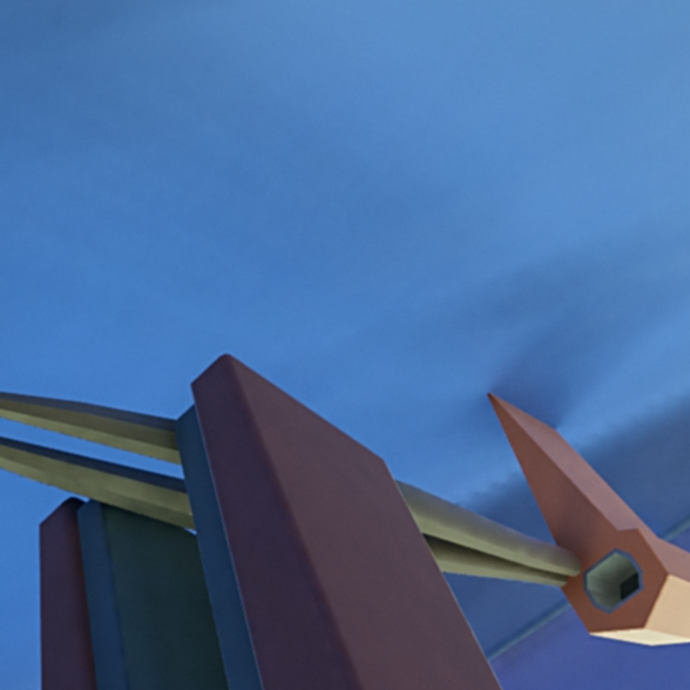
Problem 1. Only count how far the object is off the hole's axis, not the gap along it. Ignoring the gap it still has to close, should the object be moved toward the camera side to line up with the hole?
Yes
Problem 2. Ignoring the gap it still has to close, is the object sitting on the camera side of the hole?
No
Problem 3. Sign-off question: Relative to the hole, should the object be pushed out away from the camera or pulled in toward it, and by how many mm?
In toward the camera, 8 mm
